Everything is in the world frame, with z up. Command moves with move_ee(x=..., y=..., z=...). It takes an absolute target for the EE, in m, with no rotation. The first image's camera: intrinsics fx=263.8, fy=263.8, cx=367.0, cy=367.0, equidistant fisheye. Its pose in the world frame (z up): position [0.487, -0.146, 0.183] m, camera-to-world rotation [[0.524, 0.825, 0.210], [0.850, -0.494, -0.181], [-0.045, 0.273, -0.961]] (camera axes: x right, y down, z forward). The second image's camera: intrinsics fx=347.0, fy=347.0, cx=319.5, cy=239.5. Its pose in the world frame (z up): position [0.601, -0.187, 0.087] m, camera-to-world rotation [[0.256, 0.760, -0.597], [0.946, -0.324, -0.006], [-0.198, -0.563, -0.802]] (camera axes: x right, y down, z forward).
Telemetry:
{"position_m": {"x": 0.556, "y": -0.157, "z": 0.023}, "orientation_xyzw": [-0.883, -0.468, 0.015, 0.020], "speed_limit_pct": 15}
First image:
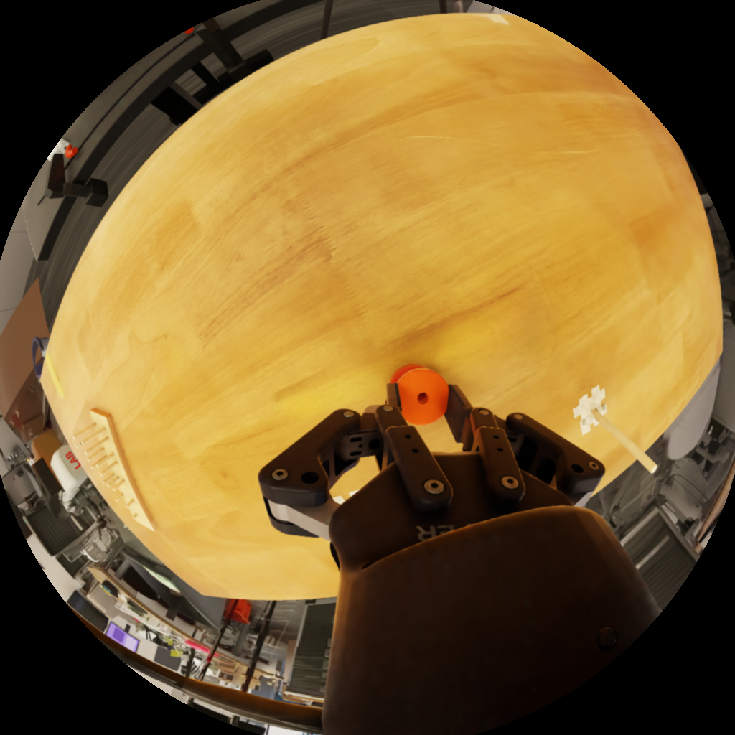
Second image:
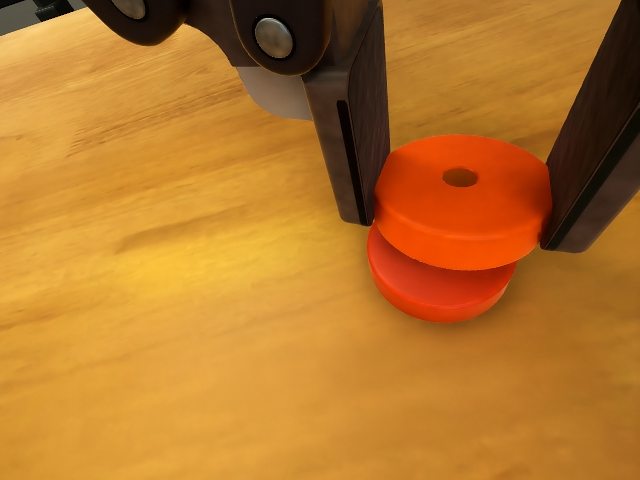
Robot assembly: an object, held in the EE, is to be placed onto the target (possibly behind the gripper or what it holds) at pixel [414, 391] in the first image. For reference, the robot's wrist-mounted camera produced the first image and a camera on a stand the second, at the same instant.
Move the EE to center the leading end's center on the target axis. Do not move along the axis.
move_ee(x=0.556, y=-0.160, z=0.023)

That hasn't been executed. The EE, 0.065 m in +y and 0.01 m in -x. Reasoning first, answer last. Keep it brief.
Now at {"x": 0.556, "y": -0.157, "z": 0.023}
Move by {"x": -0.010, "y": 0.065, "z": 0.000}
x: 0.556 - 0.010 = 0.546
y: -0.157 + 0.065 = -0.092
z: 0.023 + 0.000 = 0.023
=> move_ee(x=0.546, y=-0.092, z=0.023)
